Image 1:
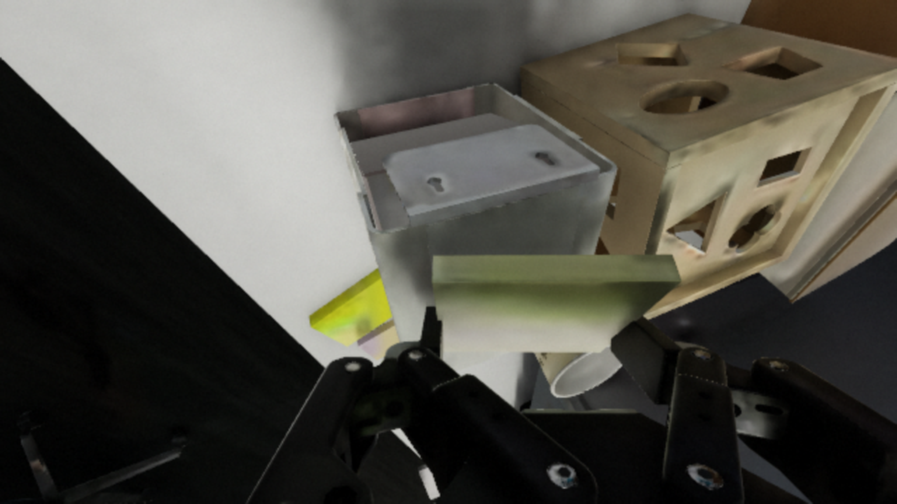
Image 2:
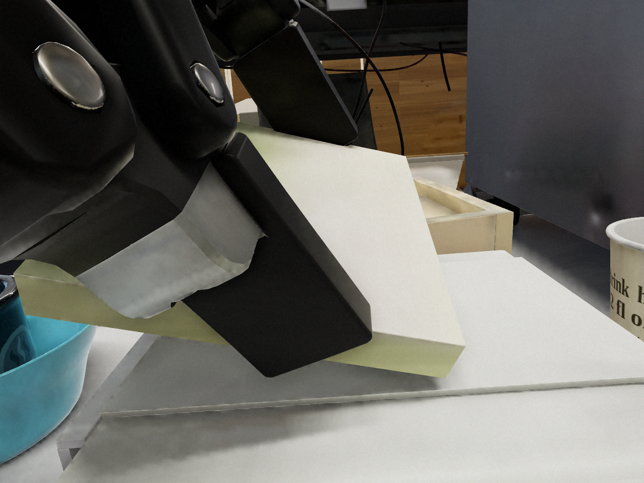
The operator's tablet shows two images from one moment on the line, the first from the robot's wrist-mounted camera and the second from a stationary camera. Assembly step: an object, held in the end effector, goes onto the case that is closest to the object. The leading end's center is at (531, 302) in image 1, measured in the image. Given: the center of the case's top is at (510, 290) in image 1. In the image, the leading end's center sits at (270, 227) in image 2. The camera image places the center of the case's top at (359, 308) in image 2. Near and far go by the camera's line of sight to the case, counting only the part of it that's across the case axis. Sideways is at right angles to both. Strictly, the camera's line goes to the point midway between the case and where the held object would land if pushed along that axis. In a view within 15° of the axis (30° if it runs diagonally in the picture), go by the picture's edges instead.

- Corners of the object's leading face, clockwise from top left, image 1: (431, 255), (672, 253), (597, 332), (442, 332)
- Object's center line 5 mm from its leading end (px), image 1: (533, 313)
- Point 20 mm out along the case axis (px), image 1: (529, 319)
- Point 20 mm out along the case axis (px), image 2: (356, 239)
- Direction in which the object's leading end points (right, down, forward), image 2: [-0.20, 0.78, 0.59]
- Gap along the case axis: 26.0 mm
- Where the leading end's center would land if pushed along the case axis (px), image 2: (280, 320)
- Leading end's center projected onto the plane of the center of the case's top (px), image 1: (504, 261)
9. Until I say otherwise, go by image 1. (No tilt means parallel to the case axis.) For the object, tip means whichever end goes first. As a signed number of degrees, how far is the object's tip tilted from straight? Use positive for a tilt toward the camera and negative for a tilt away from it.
+6.5°
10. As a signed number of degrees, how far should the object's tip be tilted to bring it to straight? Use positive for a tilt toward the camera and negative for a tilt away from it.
-6.5°
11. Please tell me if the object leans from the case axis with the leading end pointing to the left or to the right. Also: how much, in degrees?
25.5° right
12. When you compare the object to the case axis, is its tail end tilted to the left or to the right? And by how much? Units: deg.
25.5° left
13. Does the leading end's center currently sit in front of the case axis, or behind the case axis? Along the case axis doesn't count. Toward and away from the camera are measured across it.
In front
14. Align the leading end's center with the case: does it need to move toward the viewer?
No
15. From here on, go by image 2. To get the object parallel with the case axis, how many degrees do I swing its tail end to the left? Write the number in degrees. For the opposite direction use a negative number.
14.8
